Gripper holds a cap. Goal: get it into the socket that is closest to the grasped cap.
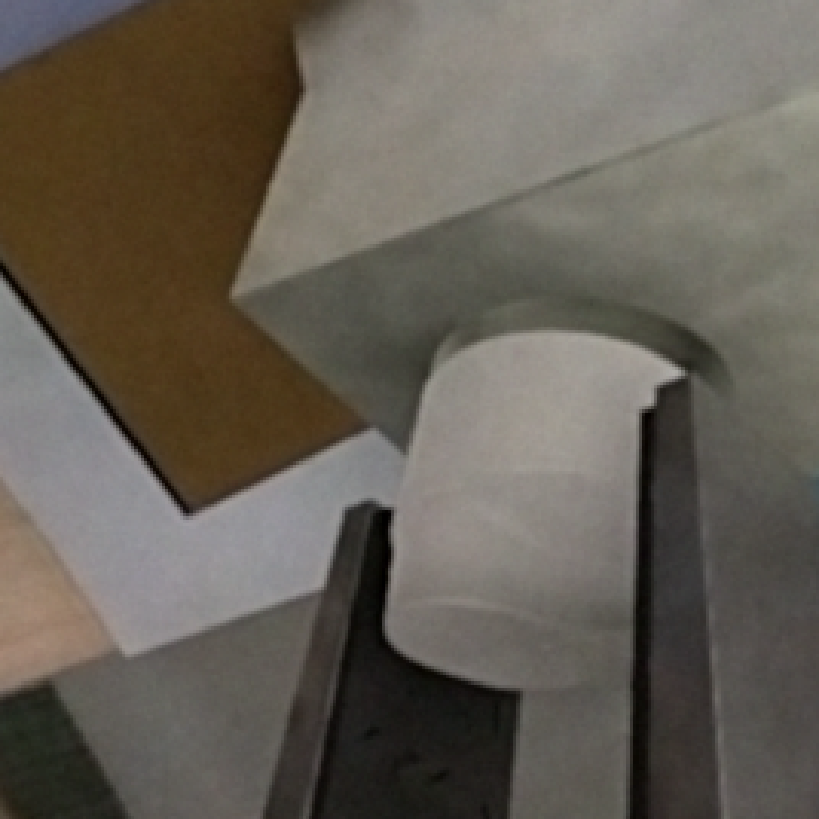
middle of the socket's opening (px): (581, 395)
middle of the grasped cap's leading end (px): (566, 425)
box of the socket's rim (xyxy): [432, 296, 736, 478]
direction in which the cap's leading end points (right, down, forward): [0.12, -0.69, 0.71]
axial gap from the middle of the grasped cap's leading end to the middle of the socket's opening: 7.6 mm
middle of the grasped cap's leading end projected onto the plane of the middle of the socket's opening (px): (571, 368)
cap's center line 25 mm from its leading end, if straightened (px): (545, 654)
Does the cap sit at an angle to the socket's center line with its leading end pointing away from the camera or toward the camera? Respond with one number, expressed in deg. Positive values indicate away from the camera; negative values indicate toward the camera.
1
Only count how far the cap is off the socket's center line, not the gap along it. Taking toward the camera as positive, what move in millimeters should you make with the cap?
-5.1 mm
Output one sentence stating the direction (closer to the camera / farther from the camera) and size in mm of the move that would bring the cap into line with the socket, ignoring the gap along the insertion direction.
Move it 5.1 mm farther from the camera.
